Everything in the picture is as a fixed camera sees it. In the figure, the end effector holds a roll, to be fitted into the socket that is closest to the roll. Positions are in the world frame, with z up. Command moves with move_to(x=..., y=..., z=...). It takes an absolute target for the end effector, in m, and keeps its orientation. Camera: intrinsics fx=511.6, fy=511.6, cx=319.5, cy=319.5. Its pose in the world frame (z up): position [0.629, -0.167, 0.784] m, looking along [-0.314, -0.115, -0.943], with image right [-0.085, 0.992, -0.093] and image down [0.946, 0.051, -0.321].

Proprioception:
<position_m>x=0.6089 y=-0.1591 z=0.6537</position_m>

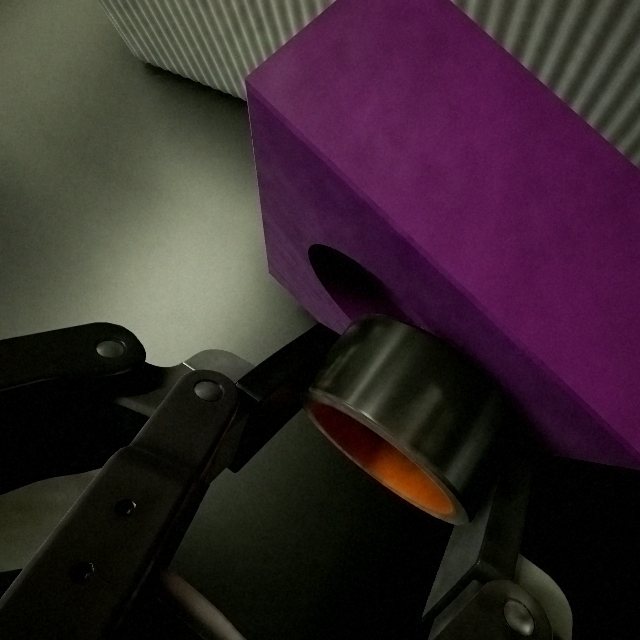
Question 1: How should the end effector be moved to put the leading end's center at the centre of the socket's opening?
move_to(x=0.5927, y=-0.1717, z=0.6492)
